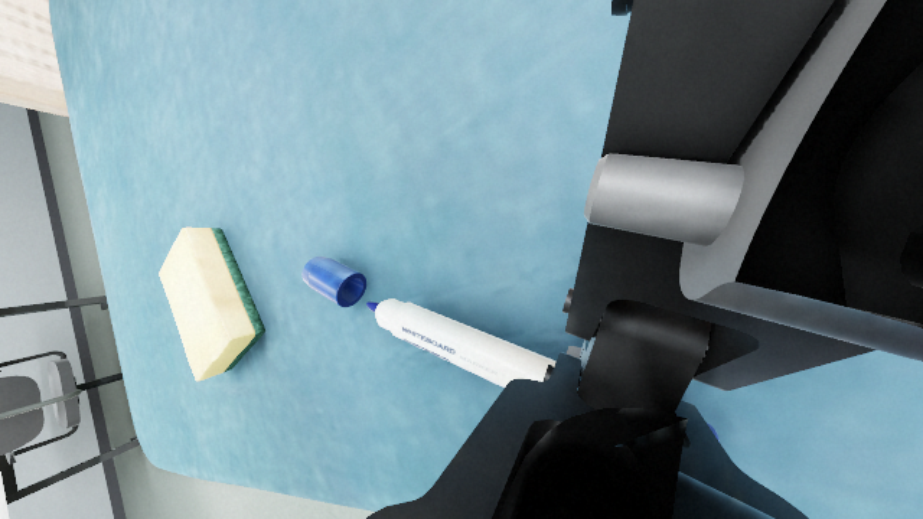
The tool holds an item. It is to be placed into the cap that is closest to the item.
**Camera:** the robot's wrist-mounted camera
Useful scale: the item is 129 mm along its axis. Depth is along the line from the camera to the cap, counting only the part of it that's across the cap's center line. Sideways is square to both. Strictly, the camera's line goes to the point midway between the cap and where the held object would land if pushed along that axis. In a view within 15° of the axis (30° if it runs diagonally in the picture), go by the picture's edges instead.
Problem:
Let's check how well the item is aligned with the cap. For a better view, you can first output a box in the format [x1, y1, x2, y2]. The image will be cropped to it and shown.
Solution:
[280, 240, 440, 400]
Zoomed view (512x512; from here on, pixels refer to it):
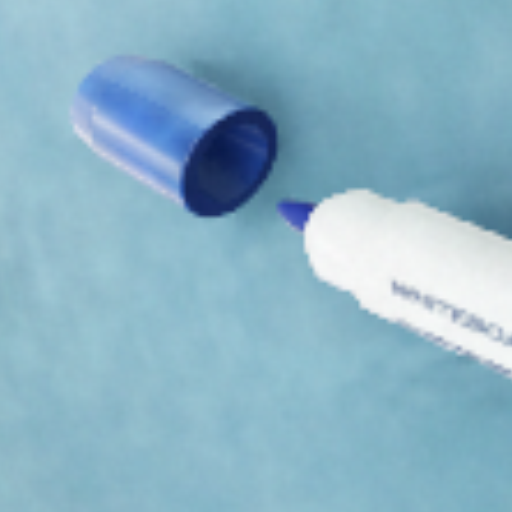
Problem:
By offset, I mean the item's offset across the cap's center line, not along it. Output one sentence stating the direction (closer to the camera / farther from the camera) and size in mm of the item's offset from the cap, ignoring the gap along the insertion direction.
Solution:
The item is 7 mm closer to the camera.
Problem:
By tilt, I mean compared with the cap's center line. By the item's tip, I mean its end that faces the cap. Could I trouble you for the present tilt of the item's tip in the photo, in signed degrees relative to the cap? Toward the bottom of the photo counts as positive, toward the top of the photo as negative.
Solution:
+5°
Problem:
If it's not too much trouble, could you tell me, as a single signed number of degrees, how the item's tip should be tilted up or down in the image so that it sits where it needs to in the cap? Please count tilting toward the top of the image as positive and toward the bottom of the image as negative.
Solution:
+5°
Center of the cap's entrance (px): [233, 163]
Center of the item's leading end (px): [281, 206]
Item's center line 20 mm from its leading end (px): [391, 254]
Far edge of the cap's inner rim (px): [256, 177]
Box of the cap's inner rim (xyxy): [197, 124, 266, 203]
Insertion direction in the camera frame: [-0.85, -0.34, 0.40]
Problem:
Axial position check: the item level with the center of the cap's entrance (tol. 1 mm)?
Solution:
No
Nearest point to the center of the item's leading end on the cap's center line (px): [312, 208]
